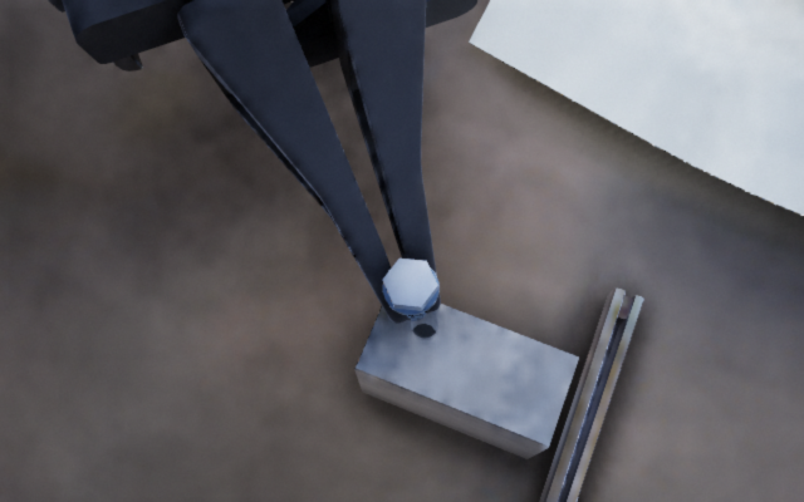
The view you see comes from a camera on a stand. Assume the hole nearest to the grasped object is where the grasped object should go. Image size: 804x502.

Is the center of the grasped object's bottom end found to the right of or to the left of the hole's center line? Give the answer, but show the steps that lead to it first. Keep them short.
Lower end at [414, 309], hole at [424, 324]
Gap along the axis ≈ 11.1 mm
Pushed straight in, it lands at [414, 320]
Its miss has a component of 10.6 px to the left
Scale that way ≈ 4.1 px/mm
Offset = 10.6 / 4.1 = 2.6 mm
Final answer: left
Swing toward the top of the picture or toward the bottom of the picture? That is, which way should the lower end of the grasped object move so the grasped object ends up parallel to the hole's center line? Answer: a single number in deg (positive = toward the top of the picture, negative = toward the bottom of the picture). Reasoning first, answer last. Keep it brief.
Lower end at [414, 309]
20 mm back along its center line: [410, 284]
If it were straight, that would be at [414, 285]
The difference has a component of 0.8 px toward the top of the picture
At about 4.61 px/mm, that's 0.8 / 4.61 = 0.2 mm
Its rear end leans asin(0.2 / 20) = 1° that way, so its lower end points toward the bottom of the picture
Final answer: +1
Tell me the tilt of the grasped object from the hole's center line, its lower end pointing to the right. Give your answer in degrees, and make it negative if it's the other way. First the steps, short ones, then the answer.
Lower end at [414, 309]
20 mm back along its center line: [410, 284]
If it were straight, that would be at [414, 285]
The difference has a component of 4.4 px to the left
At about 4.81 px/mm, that's 4.4 / 4.81 = 0.9 mm
Its rear end leans asin(0.9 / 20) = 3° that way, so its lower end points to the right
Final answer: +3
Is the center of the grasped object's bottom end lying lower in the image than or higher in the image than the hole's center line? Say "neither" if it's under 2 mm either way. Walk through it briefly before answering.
Lower end at [414, 309], hole at [424, 324]
Gap along the axis ≈ 11.1 mm
Pushed straight in, it lands at [414, 320]
Its miss has a component of 3.9 px toward the top of the picture
Scale that way ≈ 3.99 px/mm
Offset = 3.9 / 3.99 = 1.0 mm
Final answer: neither
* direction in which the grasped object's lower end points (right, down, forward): [0.05, 0.33, 0.94]
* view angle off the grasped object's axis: 15 deg
